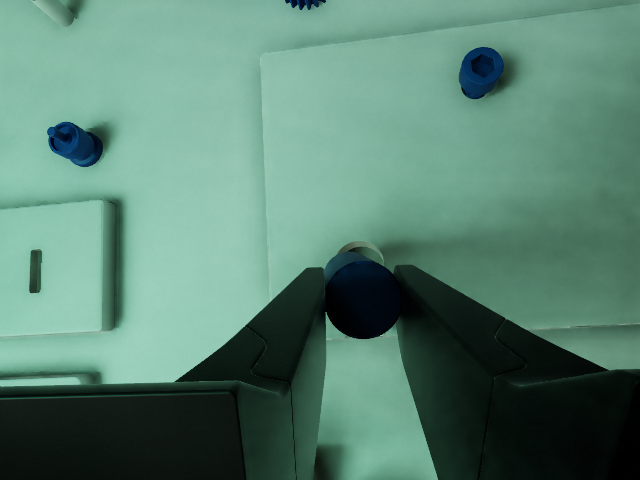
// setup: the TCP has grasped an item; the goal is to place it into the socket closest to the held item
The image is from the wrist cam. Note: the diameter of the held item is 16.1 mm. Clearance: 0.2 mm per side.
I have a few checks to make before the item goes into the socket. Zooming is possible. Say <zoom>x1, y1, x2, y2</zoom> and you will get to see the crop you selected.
<zoom>240, 200, 420, 380</zoom>
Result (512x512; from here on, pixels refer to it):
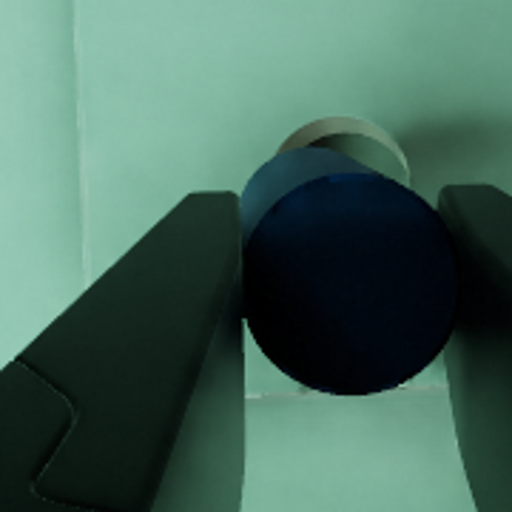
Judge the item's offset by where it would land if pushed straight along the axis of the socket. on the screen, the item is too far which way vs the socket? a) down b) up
a
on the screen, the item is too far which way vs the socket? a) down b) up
a
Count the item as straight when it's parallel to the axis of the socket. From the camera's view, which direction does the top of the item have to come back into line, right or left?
Left
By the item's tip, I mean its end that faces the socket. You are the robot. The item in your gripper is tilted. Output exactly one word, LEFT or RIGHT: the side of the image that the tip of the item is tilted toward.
LEFT
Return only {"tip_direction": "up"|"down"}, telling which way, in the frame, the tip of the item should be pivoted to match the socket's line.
{"tip_direction": "down"}
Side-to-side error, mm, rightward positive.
-2 mm
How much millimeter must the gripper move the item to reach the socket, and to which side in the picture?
2 mm to the right
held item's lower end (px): (311,221)
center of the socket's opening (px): (338,187)
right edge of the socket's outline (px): (411,186)
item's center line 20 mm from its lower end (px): (324,241)
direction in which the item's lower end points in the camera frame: [0.00, -0.02, 1.00]
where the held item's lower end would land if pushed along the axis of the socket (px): (321,230)
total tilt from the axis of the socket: 12.5 degrees
